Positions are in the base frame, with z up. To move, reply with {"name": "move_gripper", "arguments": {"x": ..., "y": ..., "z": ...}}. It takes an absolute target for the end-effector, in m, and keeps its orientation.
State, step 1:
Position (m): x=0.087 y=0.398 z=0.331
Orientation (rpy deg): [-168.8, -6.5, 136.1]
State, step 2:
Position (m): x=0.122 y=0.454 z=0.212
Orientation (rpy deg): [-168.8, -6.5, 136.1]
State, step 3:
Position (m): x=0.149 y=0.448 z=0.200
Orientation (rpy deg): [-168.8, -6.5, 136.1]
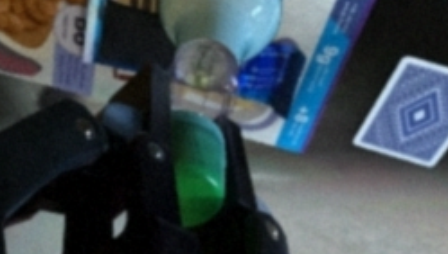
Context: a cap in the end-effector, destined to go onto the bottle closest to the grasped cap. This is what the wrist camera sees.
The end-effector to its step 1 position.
{"name": "move_gripper", "arguments": {"x": 0.087, "y": 0.398, "z": 0.331}}

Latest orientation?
[-168.8, -6.5, 136.1]

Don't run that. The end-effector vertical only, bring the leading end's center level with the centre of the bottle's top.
{"name": "move_gripper", "arguments": {"x": 0.149, "y": 0.448, "z": 0.194}}
